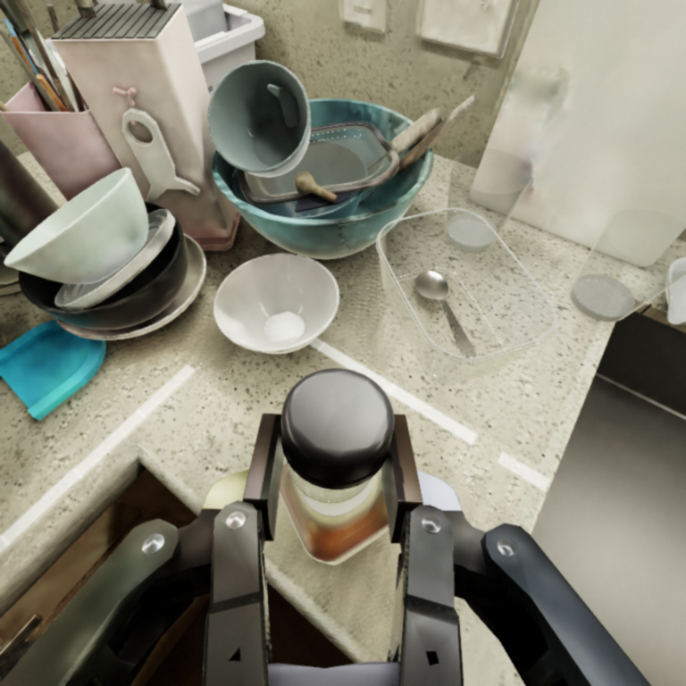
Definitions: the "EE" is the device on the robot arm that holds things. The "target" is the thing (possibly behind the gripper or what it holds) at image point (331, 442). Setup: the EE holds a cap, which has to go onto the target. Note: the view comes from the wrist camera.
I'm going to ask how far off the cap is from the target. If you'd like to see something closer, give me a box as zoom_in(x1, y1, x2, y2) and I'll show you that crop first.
zoom_in(230, 360, 410, 540)
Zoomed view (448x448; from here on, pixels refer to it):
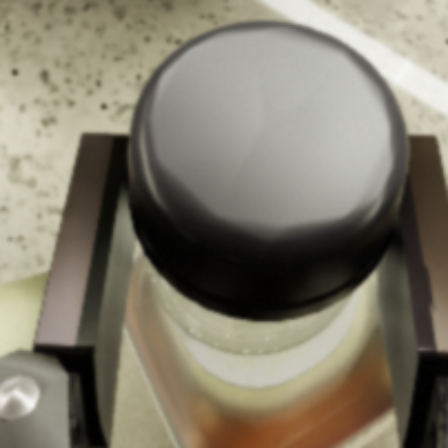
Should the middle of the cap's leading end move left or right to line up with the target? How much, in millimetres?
2.2 mm left
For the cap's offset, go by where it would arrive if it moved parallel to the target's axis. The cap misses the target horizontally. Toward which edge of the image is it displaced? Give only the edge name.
right
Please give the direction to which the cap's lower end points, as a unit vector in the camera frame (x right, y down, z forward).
[-0.06, 0.70, 0.71]
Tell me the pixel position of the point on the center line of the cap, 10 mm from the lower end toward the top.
x=267, y=147
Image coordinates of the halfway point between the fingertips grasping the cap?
x=263, y=172
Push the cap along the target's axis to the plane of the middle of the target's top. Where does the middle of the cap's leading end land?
x=266, y=204
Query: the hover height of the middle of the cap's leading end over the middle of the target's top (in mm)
10.0
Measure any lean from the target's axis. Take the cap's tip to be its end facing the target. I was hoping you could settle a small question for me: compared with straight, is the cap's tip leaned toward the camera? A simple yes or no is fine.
Yes
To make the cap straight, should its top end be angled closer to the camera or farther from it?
It should be angled closer to the camera.
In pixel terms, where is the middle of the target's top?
x=252, y=205
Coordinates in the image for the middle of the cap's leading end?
x=263, y=184
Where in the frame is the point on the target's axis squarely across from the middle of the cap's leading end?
x=248, y=184
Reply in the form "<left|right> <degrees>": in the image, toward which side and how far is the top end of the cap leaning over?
right 7
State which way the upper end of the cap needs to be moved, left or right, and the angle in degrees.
Left, 7 degrees
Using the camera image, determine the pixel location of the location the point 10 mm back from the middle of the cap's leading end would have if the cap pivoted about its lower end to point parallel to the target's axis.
x=260, y=161
